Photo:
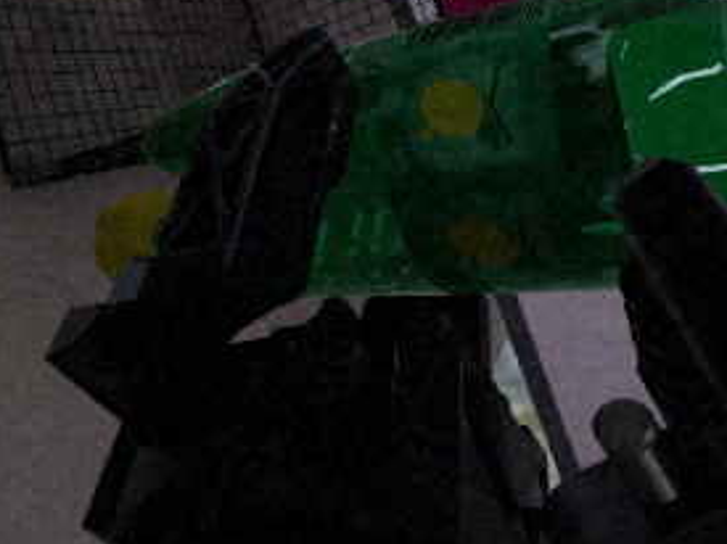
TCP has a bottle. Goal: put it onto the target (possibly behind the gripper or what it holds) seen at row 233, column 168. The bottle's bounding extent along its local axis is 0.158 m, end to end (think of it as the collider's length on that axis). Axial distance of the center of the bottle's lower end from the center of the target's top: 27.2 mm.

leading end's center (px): [204, 192]
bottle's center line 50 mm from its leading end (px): [365, 169]
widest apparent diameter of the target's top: 94 px
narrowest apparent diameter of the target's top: 65 px
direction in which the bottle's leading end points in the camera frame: [-0.80, 0.16, 0.58]
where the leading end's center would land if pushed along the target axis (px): [136, 214]
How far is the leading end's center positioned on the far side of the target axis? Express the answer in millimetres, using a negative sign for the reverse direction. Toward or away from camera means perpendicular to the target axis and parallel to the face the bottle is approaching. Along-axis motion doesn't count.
-10.8
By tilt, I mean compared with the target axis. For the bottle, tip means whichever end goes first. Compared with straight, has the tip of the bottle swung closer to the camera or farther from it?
farther
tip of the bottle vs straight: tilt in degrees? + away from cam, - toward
+2°
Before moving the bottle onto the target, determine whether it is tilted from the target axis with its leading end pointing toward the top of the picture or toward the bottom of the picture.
up
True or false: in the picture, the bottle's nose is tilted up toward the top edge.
True
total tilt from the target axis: 7 deg
